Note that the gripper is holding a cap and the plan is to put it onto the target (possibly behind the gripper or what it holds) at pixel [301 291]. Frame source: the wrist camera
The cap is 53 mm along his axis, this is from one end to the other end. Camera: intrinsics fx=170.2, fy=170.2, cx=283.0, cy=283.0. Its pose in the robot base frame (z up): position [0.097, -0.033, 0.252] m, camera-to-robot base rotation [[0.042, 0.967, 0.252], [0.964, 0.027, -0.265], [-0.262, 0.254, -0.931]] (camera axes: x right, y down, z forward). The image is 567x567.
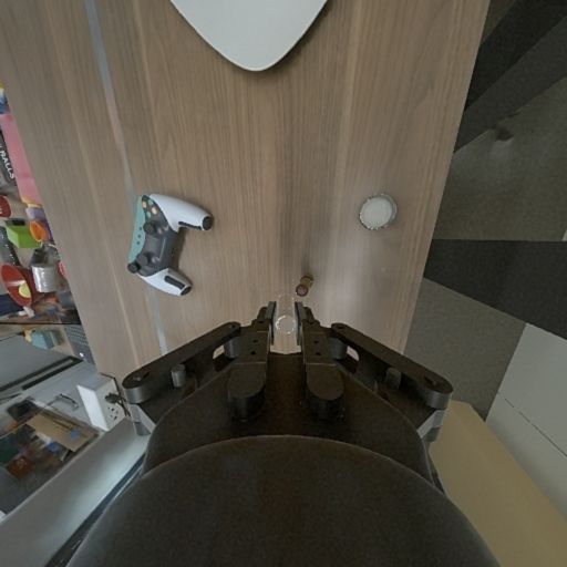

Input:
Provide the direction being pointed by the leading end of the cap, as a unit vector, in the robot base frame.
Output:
[-0.01, -0.26, -0.97]
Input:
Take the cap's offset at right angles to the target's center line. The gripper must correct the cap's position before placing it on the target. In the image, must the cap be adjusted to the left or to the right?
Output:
To the right
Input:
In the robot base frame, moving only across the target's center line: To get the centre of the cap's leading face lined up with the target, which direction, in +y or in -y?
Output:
+y
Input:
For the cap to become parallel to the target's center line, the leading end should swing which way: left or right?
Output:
right
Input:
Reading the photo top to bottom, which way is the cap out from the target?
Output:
Toward the bottom
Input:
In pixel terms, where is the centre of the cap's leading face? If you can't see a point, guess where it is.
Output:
[285, 301]
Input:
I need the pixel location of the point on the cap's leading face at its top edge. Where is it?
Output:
[285, 293]
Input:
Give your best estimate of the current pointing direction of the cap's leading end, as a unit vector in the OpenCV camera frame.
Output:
[0.01, -0.26, 0.96]
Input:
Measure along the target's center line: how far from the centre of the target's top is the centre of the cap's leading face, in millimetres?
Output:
Hard to tell from this far: about 12 to 34 mm. A closer look would help.
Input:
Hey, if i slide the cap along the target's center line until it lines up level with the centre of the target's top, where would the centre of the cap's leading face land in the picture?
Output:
[289, 295]
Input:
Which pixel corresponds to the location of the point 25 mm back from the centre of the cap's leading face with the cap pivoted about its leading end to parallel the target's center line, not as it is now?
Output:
[278, 310]
